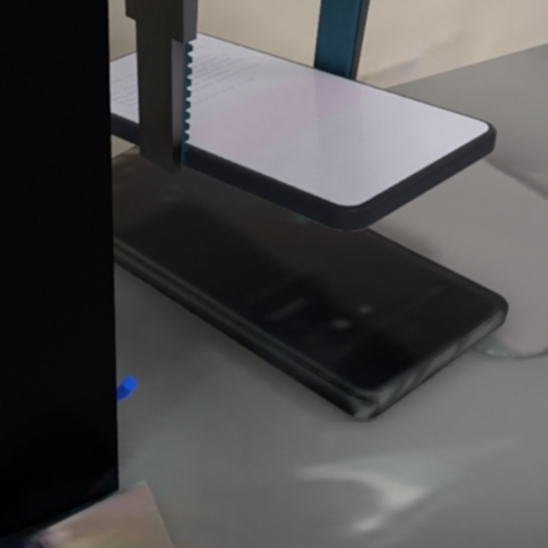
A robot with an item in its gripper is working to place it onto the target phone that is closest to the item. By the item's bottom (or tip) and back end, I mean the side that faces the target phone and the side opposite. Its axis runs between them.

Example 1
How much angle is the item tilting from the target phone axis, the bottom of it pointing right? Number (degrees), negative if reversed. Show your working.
Bottom at [257, 125]
10 mm back along its center line: [257, 99]
If it were straight, that would be at [259, 100]
The difference has a component of 1.9 px left
At about 2.81 px/mm, that's 1.9 / 2.81 = 0.7 mm
Its back end leans asin(0.7 / 10) = 4° that way, so its bottom points right
Answer: 4

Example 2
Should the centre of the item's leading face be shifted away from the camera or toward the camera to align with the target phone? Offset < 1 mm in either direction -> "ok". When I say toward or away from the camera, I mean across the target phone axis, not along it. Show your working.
Bottom at [257, 125], target phone at [253, 240]
Gap along the axis ≈ 43.4 mm
Pushed straight on, it lands at [251, 225]
Its miss has a component of 15.2 px away from the camera
Scale that way ≈ 1.46 px/mm
Offset = 15.2 / 1.46 = 10.4 mm
Answer: toward

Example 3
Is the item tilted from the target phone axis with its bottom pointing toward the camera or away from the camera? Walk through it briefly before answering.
If it were straight, the item would be seen about 62° from end-on
It's seen about 65° from end-on
Its back end leans 65 - 62 = 3° away from the camera, so its bottom points toward the camera
Answer: toward

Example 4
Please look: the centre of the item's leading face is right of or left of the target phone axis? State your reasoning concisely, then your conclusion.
Bottom at [257, 125], target phone at [253, 240]
Gap along the axis ≈ 43.4 mm
Pushed straight on, it lands at [251, 225]
Its miss has a component of 3.4 px left
Scale that way ≈ 2.63 px/mm
Offset = 3.4 / 2.63 = 1.3 mm
Answer: left
